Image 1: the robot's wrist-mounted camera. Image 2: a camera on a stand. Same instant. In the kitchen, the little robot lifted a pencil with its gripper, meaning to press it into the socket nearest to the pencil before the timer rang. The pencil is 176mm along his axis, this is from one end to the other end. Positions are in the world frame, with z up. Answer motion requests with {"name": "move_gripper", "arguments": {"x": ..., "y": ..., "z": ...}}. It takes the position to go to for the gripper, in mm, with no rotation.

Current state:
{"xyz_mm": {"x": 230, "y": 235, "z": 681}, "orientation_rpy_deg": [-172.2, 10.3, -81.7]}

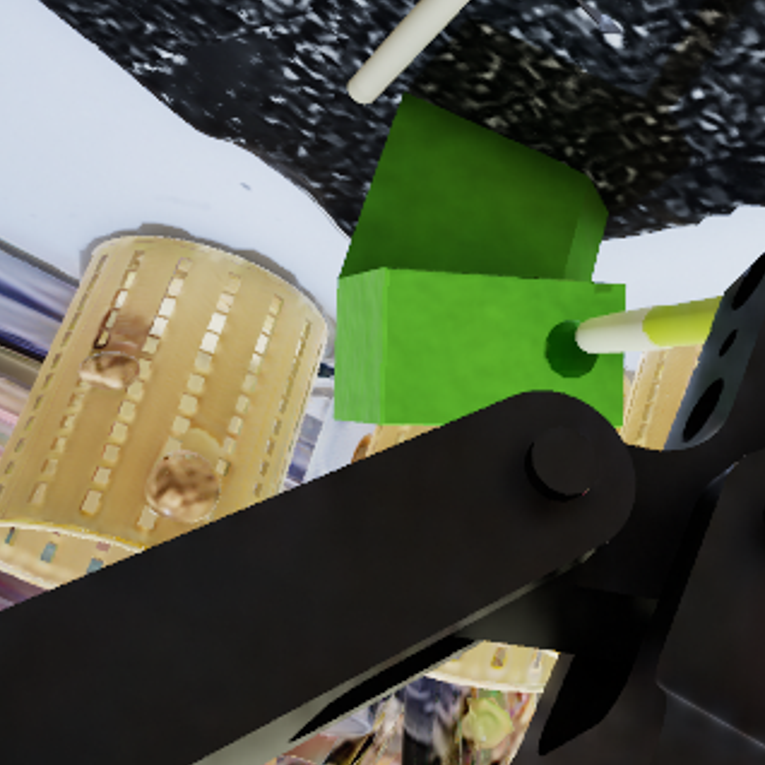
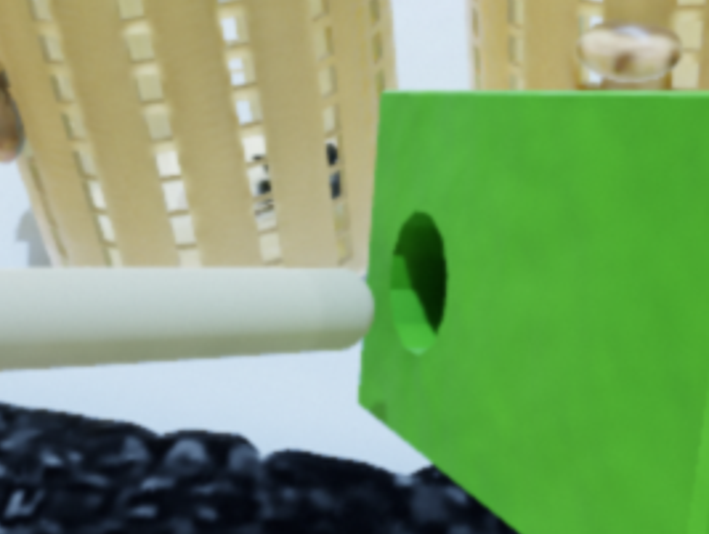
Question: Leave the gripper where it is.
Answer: {"name": "move_gripper", "arguments": {"x": 230, "y": 235, "z": 681}}
